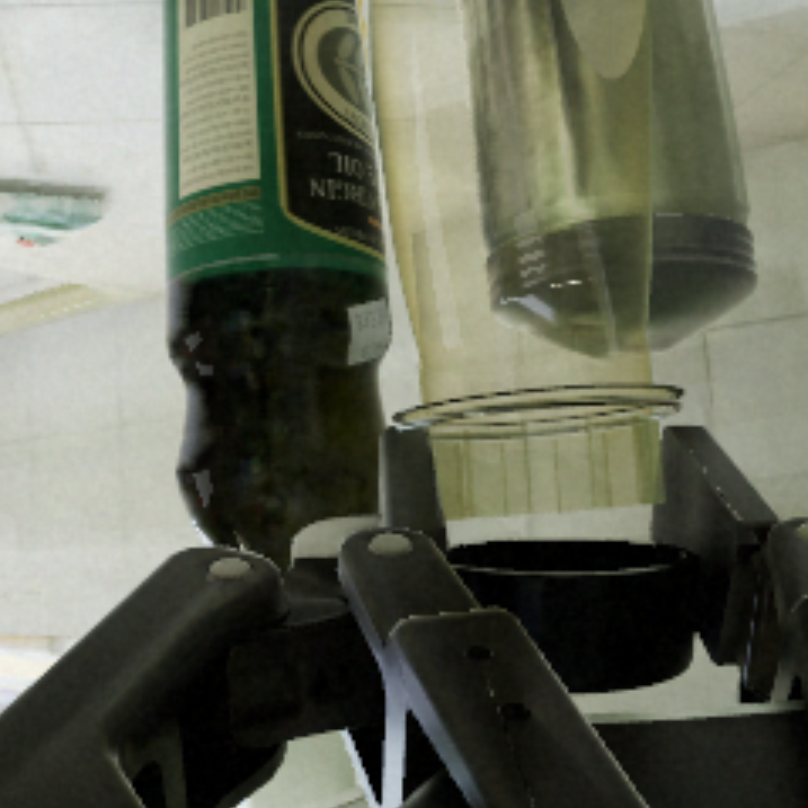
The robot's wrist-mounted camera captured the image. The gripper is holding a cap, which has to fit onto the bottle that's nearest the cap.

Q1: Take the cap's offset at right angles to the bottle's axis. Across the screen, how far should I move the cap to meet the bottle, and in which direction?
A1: 1.6 mm to the left
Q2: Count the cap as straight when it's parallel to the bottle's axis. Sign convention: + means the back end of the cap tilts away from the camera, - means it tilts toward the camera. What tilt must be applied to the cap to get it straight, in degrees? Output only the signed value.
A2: -6
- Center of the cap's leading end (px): [560, 553]
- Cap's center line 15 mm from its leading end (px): [557, 655]
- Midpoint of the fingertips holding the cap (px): [539, 478]
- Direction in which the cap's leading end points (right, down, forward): [0.00, -1.00, 0.04]
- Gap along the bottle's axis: 5.9 mm
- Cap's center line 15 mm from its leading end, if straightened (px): [566, 657]
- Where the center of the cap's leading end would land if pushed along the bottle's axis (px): [557, 512]
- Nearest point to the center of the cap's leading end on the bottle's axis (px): [549, 553]
